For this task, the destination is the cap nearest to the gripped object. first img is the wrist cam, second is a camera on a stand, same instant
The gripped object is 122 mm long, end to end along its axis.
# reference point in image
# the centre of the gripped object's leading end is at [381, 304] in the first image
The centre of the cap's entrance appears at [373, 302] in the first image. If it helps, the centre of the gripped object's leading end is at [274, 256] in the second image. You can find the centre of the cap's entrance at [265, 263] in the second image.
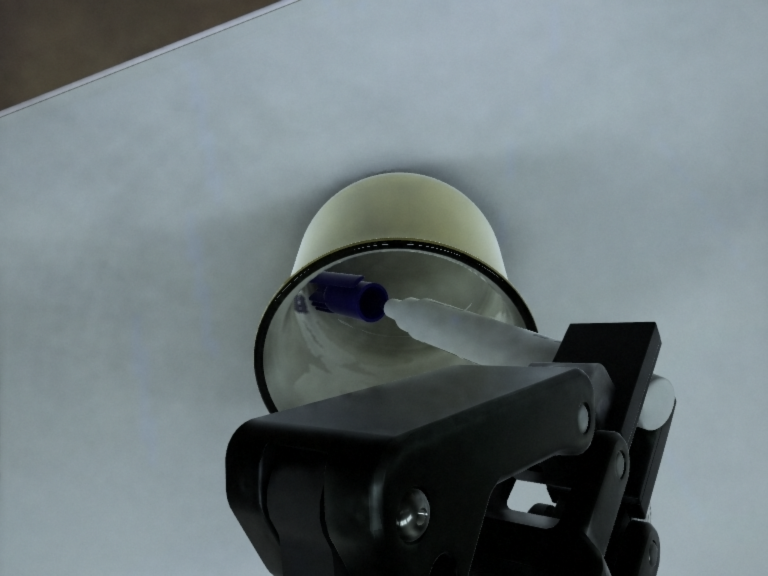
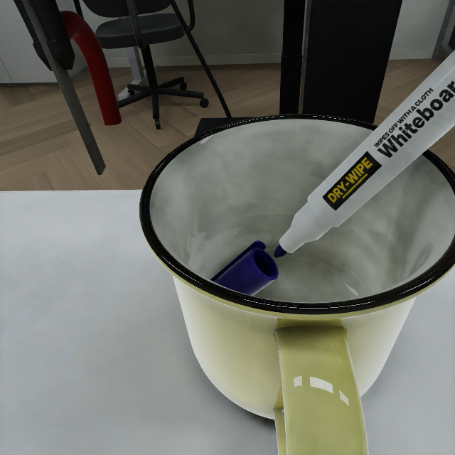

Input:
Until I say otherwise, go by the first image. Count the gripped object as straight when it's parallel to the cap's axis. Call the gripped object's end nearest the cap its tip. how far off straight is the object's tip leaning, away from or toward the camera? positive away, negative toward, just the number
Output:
+4°
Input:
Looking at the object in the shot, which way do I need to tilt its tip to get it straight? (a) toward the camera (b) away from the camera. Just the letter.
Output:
a
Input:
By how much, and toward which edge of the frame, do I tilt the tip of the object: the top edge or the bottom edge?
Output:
5° toward the bottom edge
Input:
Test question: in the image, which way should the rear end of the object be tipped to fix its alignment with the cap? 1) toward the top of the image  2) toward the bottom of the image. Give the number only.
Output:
1
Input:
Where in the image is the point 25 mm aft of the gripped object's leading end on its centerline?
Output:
[417, 317]
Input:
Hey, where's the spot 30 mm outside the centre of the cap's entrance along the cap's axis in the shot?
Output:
[422, 312]
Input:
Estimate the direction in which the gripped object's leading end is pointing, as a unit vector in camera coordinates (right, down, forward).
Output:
[-0.52, -0.17, 0.84]
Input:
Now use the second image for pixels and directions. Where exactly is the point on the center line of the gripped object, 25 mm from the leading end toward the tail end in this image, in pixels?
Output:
[316, 217]
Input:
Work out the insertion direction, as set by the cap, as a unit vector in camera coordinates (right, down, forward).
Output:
[-0.63, 0.58, 0.52]
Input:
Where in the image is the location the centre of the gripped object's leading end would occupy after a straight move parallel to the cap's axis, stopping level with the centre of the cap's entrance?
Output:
[265, 263]
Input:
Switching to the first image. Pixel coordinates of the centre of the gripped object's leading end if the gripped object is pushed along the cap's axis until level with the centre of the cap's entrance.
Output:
[373, 302]
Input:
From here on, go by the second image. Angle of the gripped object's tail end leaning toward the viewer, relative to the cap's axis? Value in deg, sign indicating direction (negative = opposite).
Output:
5
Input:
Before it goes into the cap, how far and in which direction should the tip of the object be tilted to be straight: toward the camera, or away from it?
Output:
5° toward the camera
